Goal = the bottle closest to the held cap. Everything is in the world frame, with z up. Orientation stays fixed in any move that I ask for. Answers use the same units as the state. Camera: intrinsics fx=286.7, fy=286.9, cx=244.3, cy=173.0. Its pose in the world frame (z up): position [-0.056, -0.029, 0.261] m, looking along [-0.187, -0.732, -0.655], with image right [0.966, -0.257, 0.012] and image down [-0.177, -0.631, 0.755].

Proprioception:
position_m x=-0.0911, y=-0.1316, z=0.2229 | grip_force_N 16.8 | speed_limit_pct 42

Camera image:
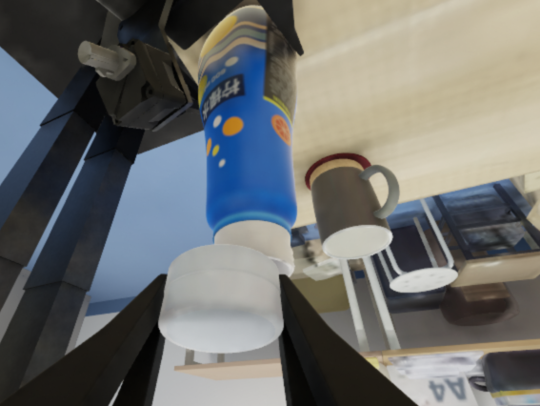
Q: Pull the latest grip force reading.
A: 16.8 N
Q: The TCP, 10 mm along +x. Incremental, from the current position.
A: x=0.0100, y=0.0000, z=0.0000
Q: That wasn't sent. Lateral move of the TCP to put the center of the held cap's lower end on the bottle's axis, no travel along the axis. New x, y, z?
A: x=-0.0833, y=-0.1468, z=0.2229
